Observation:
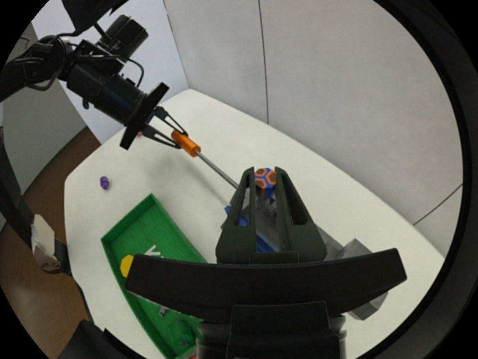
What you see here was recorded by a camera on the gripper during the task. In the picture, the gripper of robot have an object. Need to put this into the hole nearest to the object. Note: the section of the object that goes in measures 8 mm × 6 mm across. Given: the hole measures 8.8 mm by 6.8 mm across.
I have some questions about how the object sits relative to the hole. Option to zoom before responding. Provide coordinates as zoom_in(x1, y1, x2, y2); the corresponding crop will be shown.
zoom_in(210, 160, 310, 260)
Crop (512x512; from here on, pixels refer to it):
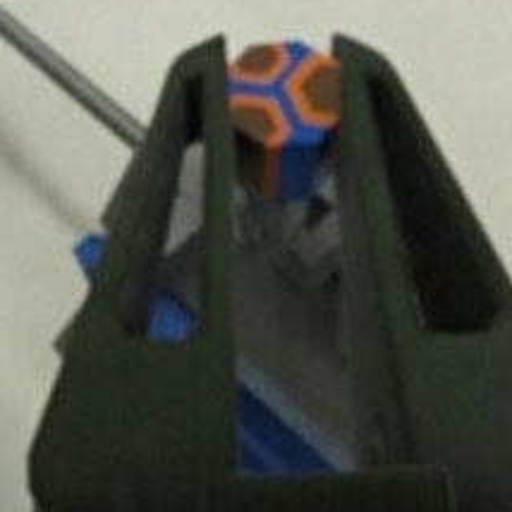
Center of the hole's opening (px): (304, 204)
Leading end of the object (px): (273, 235)
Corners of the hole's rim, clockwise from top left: (272, 202), (299, 177), (336, 207), (310, 233)
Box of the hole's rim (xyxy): [272, 177, 336, 233]
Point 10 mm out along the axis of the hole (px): (305, 175)
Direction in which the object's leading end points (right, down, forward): [0.09, 0.56, 0.82]
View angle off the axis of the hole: 29°
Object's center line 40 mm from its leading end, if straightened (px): (268, 94)
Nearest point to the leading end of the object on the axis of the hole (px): (305, 197)
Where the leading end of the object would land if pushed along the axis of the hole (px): (273, 242)

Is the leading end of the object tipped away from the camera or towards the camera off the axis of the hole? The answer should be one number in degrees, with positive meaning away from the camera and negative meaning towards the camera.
1

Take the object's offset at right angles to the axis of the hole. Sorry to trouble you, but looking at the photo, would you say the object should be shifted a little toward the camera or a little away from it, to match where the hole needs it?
away

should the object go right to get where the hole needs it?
yes

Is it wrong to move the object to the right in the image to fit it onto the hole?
No

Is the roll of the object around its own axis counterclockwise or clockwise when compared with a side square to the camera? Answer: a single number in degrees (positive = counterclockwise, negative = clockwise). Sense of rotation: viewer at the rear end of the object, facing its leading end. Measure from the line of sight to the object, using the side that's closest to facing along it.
-34

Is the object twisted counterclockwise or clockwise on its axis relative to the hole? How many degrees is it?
Counterclockwise, 6°
